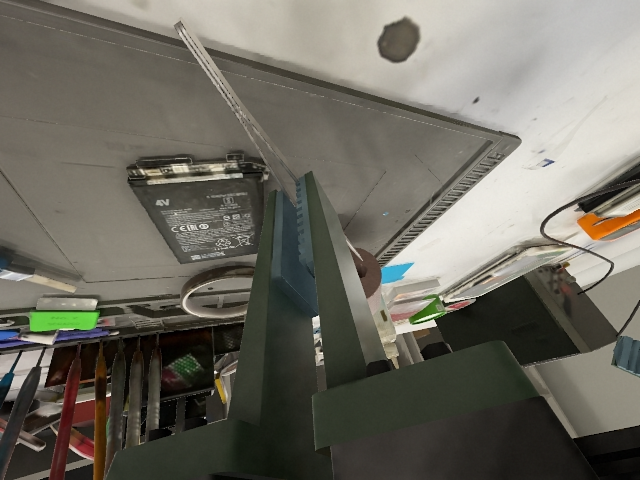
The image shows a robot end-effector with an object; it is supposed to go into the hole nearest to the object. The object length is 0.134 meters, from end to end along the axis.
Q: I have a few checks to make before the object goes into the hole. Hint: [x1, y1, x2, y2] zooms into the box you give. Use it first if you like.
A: [300, 220, 400, 320]
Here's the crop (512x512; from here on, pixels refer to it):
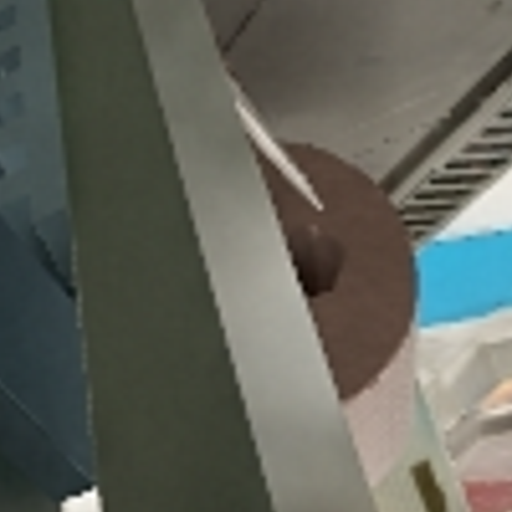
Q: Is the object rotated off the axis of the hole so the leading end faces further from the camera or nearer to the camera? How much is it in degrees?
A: nearer, 6°
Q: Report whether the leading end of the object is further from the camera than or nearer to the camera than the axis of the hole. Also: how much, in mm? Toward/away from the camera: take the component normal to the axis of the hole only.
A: further, 0.5 mm
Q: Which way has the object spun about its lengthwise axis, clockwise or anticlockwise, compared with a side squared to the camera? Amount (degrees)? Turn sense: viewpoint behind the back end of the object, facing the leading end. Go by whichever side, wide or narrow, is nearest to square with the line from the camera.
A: clockwise, 10°
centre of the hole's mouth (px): (261, 275)
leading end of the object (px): (252, 241)
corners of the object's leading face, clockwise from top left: (183, 272), (321, 205), (323, 210), (185, 277)
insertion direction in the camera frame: [0.20, 0.47, 0.86]
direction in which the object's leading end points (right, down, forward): [0.38, 0.50, 0.78]
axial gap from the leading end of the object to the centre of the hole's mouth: 10.4 mm
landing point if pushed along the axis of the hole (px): (260, 271)
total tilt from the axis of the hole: 12°
